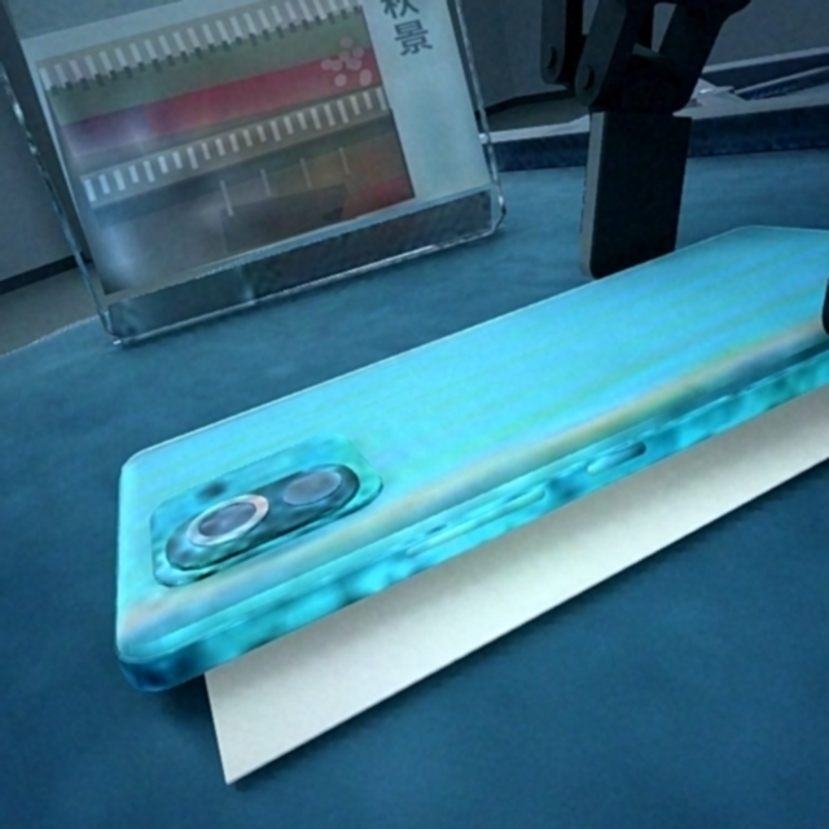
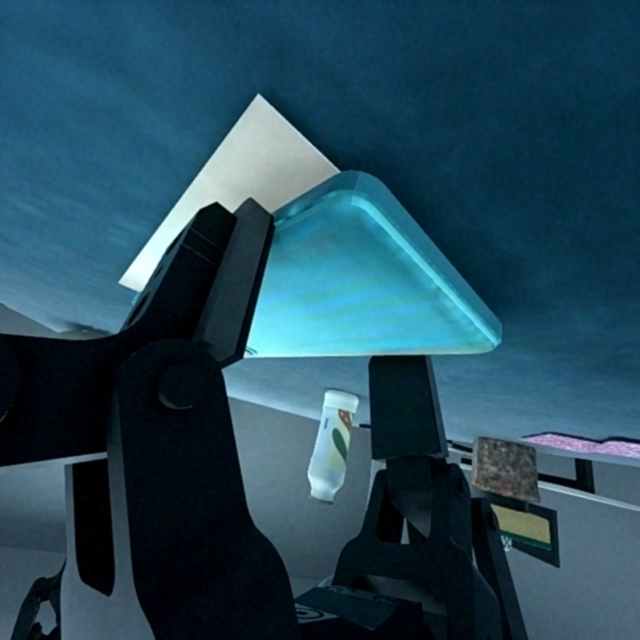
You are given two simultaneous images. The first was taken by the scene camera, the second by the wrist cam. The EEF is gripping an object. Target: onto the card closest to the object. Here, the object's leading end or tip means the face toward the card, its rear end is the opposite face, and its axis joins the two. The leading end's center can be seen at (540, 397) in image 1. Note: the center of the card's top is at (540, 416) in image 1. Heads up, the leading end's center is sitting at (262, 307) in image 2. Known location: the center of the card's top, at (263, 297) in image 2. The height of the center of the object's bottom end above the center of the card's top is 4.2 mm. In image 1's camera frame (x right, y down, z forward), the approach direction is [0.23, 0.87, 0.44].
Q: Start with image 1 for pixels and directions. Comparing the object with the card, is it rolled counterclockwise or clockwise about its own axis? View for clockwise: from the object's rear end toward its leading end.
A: clockwise
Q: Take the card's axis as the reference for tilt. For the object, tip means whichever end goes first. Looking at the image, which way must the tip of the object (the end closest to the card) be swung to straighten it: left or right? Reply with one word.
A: left
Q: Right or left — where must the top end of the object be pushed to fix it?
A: It must be pushed to the right.
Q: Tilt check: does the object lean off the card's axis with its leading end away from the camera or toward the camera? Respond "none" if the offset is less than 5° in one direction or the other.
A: none
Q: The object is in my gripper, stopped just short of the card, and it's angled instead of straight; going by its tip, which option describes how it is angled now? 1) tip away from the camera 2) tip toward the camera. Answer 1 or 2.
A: 2
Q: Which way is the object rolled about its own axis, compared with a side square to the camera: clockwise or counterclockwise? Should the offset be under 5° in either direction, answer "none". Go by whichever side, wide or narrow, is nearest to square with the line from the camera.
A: counterclockwise
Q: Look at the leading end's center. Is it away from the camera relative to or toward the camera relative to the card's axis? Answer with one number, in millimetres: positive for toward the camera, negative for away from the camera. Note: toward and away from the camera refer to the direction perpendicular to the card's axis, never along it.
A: 0
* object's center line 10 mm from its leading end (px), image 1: (529, 349)
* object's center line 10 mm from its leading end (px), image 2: (253, 328)
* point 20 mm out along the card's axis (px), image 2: (248, 342)
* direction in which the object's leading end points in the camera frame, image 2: [0.28, -0.88, 0.38]
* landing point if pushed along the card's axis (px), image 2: (265, 298)
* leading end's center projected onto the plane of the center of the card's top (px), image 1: (543, 416)
